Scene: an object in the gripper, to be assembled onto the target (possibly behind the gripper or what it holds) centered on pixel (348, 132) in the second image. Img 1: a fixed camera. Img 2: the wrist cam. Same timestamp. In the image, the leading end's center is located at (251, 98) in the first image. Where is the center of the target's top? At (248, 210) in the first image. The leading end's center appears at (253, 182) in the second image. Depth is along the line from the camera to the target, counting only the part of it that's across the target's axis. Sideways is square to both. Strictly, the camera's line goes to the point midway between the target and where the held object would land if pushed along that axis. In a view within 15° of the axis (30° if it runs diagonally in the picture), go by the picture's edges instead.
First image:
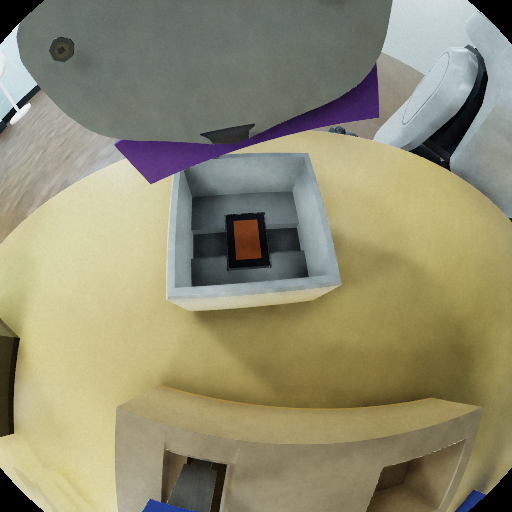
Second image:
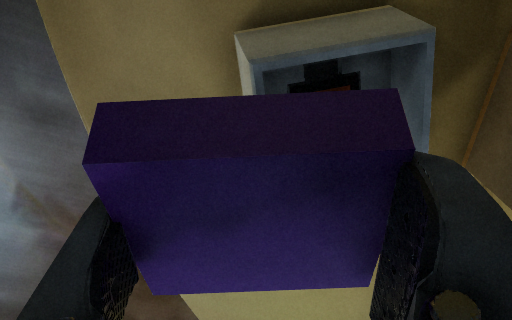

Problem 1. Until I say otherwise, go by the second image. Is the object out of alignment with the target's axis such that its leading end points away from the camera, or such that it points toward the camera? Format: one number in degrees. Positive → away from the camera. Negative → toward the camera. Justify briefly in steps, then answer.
Leading end at (253, 182)
10 mm back along its center line: (254, 213)
If it were straight, that would be at (260, 202)
The difference has a component of 9.1 px away from the camera
At about 3.21 px/mm, that's 9.1 / 3.21 = 2.8 mm
Its tail end leans asin(2.8 / 10) = 16° that way, so its leading end points toward the camera
=> -16
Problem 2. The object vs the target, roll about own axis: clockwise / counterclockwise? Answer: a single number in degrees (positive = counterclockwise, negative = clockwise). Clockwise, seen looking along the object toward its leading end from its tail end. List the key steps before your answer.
Across its leading end, its midline runs from (133, 187) to (375, 176)
Matched to the target, that would run from (135, 190) to (375, 173)
So it's rolled about 2° clockwise
=> -2
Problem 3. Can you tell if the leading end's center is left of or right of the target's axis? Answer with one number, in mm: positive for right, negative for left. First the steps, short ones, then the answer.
Leading end at (253, 182), target at (348, 132)
Gap along the axis ≈ 22.7 mm
Pushed straight on, it lands at (242, 144)
Its miss has a component of 99.2 px left
Scale that way ≈ 3.15 px/mm
Offset = 99.2 / 3.15 = 31.5 mm
=> -31.5
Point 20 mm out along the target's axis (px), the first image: (250, 172)
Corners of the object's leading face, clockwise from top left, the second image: (96, 101), (397, 87), (360, 236), (158, 244)
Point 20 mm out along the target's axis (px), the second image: (371, 162)
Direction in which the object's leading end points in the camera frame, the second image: [-0.02, -0.79, 0.62]
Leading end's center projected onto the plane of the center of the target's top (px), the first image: (248, 142)
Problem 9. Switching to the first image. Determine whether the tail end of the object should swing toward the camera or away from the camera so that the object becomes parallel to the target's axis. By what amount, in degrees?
9 deg toward
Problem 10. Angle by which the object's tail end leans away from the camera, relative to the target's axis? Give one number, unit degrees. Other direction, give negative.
9
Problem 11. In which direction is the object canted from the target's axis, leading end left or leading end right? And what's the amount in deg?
23 deg right
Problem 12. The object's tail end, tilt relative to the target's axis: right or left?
Left
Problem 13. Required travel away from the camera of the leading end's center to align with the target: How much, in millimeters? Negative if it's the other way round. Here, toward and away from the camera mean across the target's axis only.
-34.8
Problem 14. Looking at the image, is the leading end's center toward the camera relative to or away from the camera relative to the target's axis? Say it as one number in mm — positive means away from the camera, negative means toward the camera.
34.8
